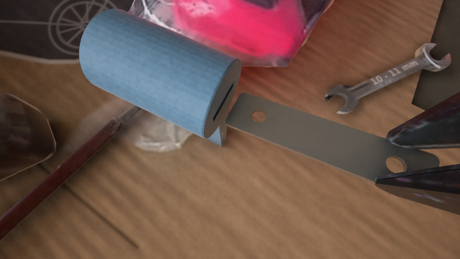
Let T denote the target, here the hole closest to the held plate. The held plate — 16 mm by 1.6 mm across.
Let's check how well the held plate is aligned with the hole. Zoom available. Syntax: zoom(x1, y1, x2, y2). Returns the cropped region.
zoom(200, 20, 410, 230)
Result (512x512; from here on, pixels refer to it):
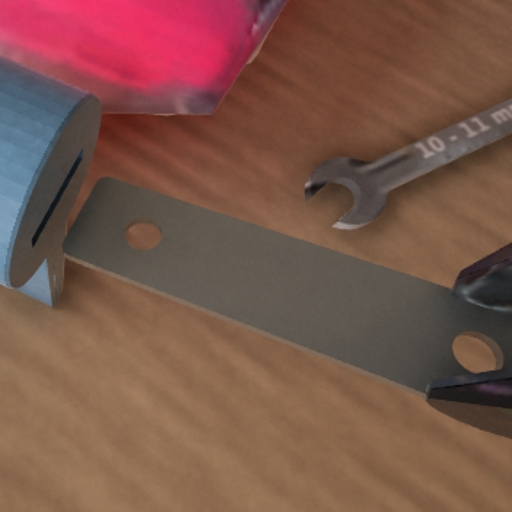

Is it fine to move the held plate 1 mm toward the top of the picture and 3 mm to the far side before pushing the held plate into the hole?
No. That move goes the wrong way. Tilt the held plate's tail end 4° toward the bottom of the picture and 10° to the far side, pivoting on its leading end. Twist it 4° counterclockwise, as seen from its tail end. Shift the held plate 1 mm toward the top of the picture and 3 mm to the near side. Then slide it straight in.

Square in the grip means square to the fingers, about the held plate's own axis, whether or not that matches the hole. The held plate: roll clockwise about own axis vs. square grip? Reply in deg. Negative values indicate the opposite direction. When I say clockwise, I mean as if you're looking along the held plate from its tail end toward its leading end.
1

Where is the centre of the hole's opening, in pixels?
[58, 196]

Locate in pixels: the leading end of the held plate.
[80, 213]

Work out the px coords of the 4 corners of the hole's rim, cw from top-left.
[83, 146], [82, 158], [32, 248], [31, 239]

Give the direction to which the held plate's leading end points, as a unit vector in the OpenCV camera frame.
[-0.89, -0.35, 0.29]

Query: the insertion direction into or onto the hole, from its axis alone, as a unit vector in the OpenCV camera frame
[-0.90, -0.42, 0.12]

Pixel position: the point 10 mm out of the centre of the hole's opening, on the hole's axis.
[115, 222]

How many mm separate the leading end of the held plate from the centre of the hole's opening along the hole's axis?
4 mm

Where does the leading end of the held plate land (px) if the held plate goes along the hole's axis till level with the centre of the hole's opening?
[58, 203]

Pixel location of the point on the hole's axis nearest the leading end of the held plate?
[80, 207]

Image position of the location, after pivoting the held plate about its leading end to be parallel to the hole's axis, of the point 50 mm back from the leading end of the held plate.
[380, 349]

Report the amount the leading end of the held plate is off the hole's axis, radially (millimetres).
3 mm
